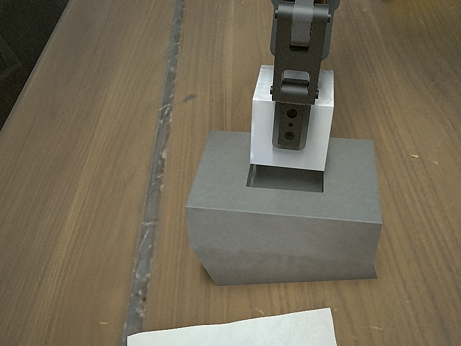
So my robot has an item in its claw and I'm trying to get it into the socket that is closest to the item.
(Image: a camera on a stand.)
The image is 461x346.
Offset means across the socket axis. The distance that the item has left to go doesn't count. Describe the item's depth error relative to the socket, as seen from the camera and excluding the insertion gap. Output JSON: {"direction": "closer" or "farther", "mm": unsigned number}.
{"direction": "farther", "mm": 11}
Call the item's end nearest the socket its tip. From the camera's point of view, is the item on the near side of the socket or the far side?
The far side.
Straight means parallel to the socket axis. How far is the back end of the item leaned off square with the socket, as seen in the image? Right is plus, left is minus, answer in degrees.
2°
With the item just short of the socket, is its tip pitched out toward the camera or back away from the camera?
Out toward the camera
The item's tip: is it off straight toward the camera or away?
Toward, by 3°.
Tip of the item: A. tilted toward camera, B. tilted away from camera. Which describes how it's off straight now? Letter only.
A
